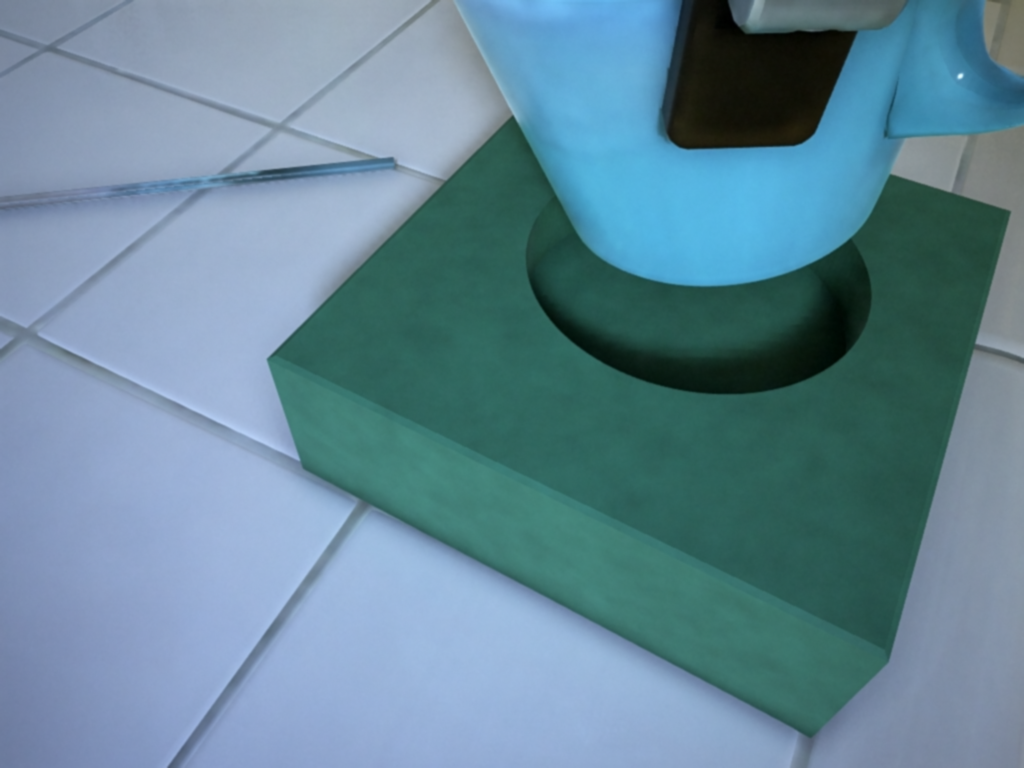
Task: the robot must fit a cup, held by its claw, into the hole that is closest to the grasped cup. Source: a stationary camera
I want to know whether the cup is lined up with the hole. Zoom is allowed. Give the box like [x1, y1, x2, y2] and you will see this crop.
[350, 0, 950, 600]
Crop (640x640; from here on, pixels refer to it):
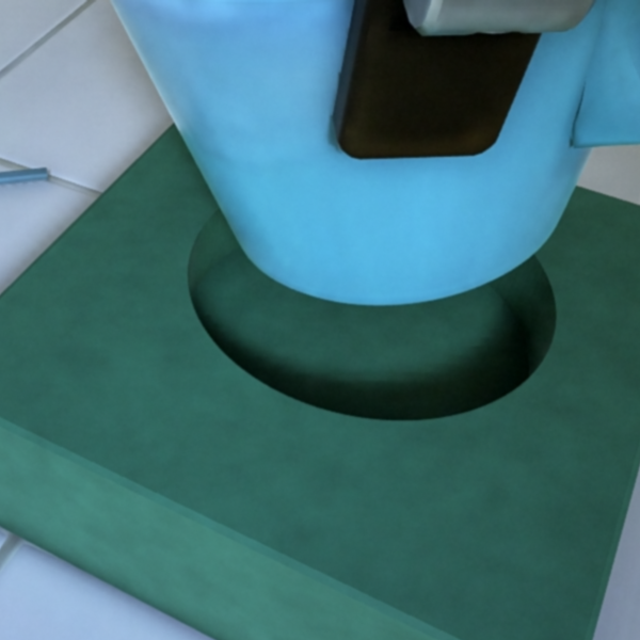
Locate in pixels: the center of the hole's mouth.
(369, 277)
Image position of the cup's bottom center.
(392, 204)
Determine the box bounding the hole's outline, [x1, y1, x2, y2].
[187, 168, 556, 420]
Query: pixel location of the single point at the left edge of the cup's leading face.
(241, 203)
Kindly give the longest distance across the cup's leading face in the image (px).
327 px
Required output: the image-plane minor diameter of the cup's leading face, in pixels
188 px
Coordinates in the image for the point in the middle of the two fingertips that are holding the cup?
(409, 121)
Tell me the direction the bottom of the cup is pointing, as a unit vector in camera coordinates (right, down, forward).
[0.21, 0.67, 0.72]
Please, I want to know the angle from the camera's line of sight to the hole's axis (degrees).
49.3°
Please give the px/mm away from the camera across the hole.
3.1
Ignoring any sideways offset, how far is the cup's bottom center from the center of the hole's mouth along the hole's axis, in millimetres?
12 mm
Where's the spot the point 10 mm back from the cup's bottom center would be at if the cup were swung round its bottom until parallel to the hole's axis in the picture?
(402, 164)
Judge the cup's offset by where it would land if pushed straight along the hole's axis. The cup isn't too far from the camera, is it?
Yes, it is.
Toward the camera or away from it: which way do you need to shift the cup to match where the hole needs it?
Toward
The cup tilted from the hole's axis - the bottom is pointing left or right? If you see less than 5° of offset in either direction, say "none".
Right
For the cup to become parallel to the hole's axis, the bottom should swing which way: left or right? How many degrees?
Left, 13.7°
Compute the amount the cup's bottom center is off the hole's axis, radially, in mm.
11 mm
